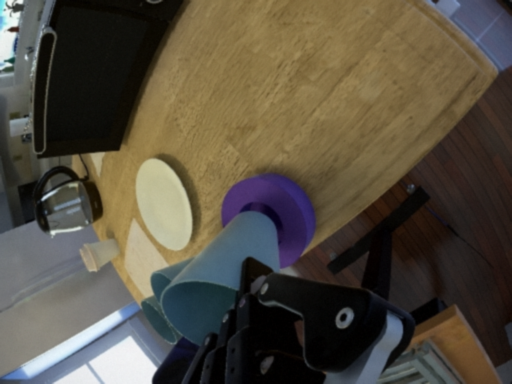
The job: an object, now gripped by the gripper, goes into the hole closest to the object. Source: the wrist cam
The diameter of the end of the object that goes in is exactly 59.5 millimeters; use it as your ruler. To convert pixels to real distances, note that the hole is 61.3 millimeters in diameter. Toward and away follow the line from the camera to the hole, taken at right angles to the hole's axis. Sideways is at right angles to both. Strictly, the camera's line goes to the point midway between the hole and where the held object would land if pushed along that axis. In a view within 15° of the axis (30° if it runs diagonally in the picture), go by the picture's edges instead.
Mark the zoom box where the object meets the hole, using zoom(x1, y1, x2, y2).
zoom(110, 120, 360, 370)
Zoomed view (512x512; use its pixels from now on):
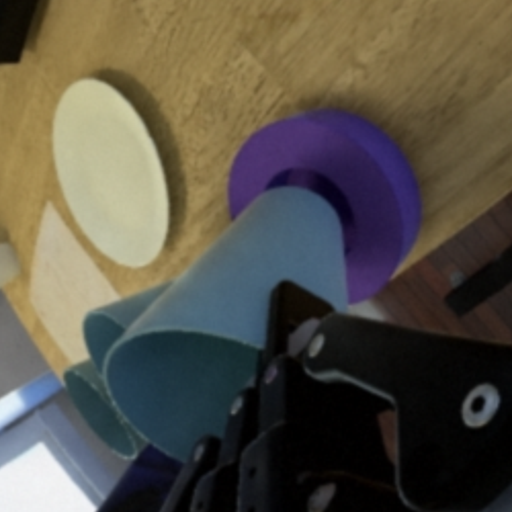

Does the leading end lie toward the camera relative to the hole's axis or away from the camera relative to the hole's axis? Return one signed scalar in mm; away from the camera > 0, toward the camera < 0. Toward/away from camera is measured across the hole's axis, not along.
0

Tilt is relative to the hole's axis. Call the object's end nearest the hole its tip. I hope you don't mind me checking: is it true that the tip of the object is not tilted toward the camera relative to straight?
Yes

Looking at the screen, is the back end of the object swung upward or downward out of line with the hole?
downward

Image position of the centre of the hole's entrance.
(306, 219)

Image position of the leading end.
(293, 228)

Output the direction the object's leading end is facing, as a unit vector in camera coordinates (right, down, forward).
[0.17, -0.36, 0.91]

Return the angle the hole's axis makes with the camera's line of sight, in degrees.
39.1°

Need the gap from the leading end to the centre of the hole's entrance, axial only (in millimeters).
14 mm

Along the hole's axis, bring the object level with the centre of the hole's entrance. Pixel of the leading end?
(306, 219)

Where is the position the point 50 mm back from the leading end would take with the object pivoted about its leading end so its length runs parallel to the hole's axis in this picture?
(235, 269)

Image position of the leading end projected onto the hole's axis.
(293, 228)
